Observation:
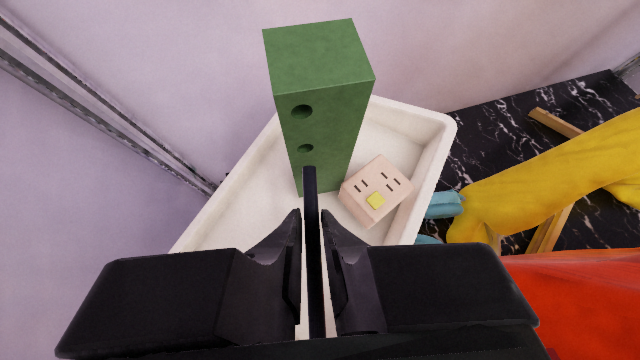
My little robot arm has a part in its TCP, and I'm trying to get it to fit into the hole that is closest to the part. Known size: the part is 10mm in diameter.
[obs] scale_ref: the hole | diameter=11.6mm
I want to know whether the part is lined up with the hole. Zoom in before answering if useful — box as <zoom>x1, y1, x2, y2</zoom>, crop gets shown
<zoom>260, 110, 370, 220</zoom>
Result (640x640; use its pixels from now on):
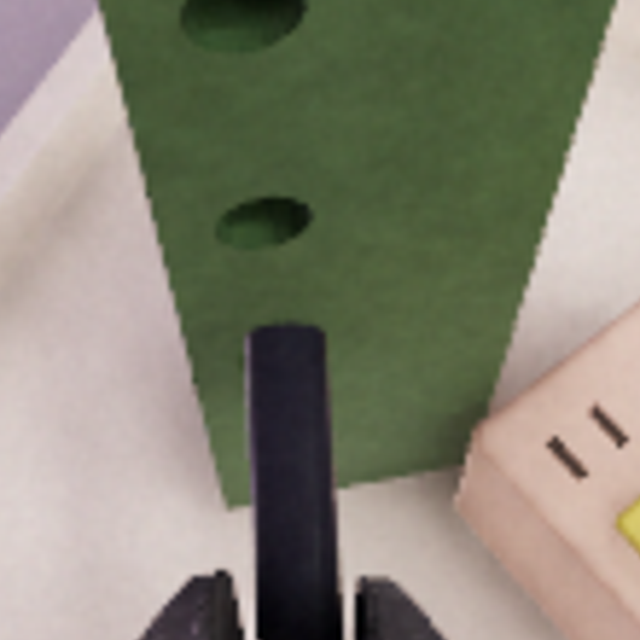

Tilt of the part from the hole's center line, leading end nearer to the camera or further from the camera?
Nearer

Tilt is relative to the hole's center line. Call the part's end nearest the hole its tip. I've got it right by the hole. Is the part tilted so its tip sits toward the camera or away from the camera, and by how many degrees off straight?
Tip toward the camera, 5°

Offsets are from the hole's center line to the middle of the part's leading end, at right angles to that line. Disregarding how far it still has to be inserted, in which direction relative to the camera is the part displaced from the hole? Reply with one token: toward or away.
away

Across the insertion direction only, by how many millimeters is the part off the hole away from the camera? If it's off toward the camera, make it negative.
+11.5 mm

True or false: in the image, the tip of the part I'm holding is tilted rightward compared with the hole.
True

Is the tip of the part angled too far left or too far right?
Too far right

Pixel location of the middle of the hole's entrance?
(263, 224)

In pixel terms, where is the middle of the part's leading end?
(285, 336)

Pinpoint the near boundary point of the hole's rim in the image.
(258, 198)

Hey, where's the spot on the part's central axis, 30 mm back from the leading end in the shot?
(298, 582)

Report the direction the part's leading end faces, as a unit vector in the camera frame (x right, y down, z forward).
[-0.06, -0.96, 0.29]

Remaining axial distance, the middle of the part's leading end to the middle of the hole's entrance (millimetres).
9.3 mm

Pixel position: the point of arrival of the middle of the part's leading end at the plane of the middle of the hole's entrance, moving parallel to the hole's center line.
(271, 270)

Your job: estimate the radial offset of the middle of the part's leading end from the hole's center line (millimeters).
11.5 mm
